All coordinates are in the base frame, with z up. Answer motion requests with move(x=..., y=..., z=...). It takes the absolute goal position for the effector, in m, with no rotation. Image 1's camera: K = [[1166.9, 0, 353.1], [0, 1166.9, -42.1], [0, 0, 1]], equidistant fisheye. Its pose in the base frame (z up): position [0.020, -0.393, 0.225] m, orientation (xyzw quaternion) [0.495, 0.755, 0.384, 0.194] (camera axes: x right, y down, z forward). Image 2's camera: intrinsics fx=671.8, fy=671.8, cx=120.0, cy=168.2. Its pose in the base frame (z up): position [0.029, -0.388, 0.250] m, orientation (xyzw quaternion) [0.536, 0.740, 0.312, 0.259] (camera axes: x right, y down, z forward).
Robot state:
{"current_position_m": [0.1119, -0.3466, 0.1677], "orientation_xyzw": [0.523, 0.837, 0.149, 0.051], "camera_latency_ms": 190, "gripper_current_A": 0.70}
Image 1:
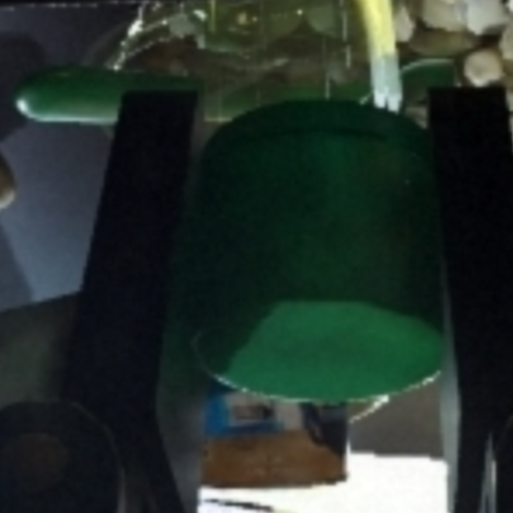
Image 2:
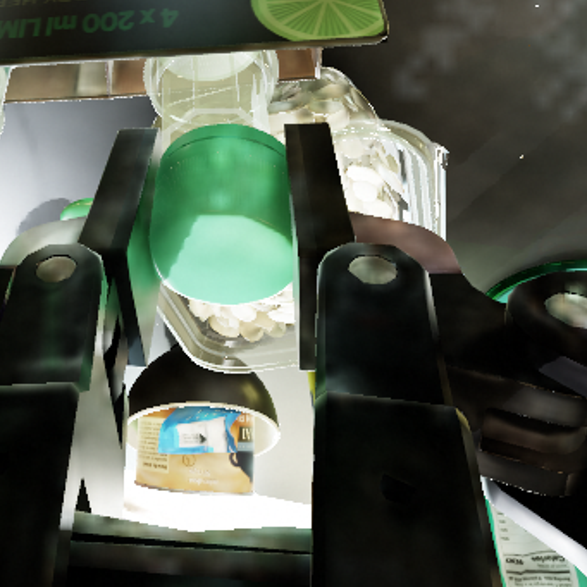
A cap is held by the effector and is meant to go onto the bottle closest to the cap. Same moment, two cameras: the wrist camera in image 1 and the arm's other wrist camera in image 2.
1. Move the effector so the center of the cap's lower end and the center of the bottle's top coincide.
move(x=0.1103, y=-0.3494, z=0.1627)
